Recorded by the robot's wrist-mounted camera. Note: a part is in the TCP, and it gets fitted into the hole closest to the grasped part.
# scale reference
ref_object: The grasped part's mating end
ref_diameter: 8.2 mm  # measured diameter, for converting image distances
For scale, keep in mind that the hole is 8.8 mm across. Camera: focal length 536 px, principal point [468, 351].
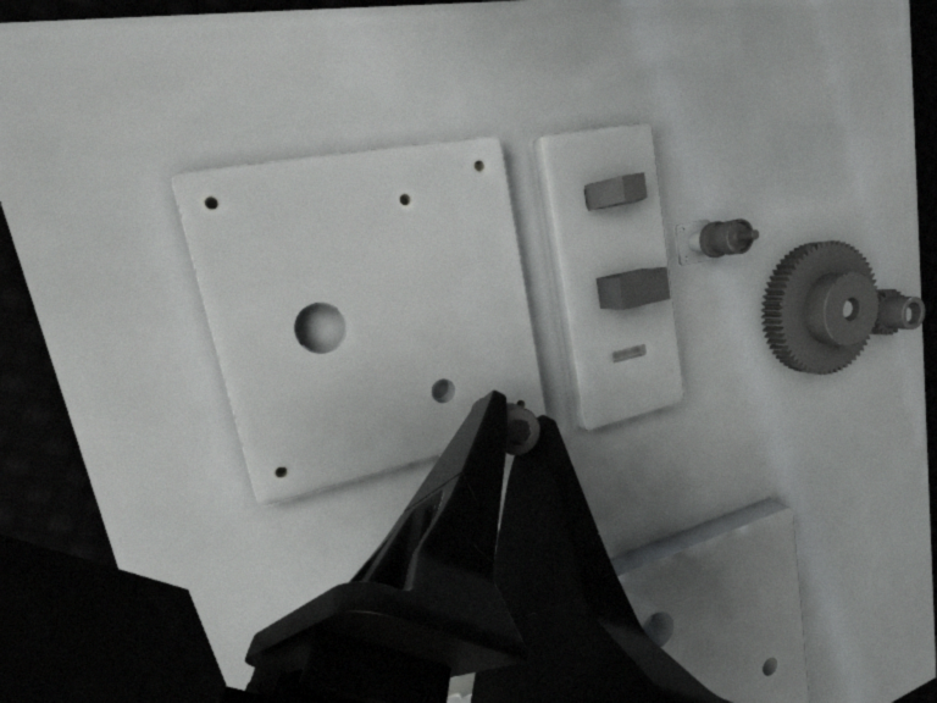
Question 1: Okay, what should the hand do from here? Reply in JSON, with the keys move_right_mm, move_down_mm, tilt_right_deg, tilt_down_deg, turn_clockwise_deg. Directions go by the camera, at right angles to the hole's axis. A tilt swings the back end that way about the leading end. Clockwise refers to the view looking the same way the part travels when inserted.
{"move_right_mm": -4.2, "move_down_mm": -0.8, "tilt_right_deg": 0, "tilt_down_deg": 0, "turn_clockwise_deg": 0}
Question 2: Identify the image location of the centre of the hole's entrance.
[443, 391]
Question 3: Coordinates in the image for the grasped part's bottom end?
[483, 410]
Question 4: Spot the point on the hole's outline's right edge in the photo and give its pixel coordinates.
[455, 390]
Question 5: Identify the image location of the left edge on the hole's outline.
[432, 391]
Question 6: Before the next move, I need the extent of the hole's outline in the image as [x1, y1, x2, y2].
[432, 379, 455, 403]
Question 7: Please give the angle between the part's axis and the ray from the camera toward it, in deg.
24°
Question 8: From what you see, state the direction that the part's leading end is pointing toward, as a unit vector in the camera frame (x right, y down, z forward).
[-0.32, -0.11, 0.94]
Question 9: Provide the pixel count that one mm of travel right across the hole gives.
2.6
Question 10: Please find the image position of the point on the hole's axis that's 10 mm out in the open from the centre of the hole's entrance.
[451, 396]
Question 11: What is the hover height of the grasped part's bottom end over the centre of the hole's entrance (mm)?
31.5 mm
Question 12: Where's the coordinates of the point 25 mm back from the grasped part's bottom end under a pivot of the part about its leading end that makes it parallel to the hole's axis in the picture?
[513, 429]
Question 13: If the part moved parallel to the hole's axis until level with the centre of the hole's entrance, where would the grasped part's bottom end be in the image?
[454, 392]
